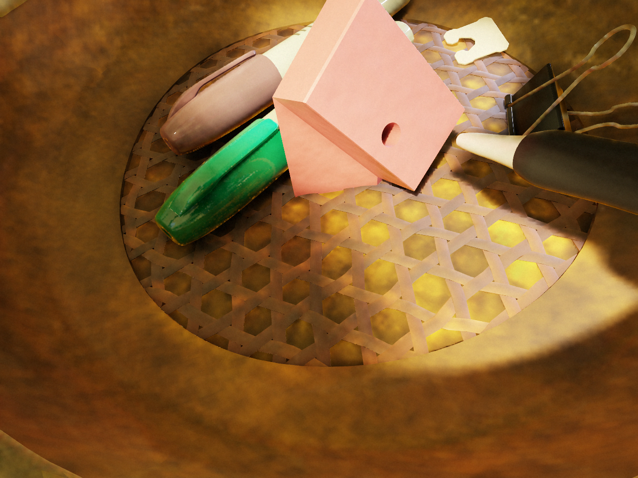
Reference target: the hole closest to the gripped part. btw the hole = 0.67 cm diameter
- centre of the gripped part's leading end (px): x=459, y=139
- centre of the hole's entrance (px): x=391, y=135
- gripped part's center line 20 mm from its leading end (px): x=540, y=157
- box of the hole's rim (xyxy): [381, 122, 400, 147]
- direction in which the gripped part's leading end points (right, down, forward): [-0.46, -0.39, 0.80]
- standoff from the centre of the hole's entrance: 19.7 mm
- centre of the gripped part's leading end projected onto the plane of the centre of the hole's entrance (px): x=403, y=128
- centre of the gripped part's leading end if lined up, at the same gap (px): x=445, y=147
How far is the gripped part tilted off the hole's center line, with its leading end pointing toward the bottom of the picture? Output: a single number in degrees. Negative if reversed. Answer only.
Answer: -1
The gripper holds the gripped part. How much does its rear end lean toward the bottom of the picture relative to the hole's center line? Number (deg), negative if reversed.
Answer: 1
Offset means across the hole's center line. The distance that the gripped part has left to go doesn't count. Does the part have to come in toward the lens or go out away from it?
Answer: in
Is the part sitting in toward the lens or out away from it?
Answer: out
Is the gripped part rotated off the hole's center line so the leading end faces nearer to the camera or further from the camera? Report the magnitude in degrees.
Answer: 2° further
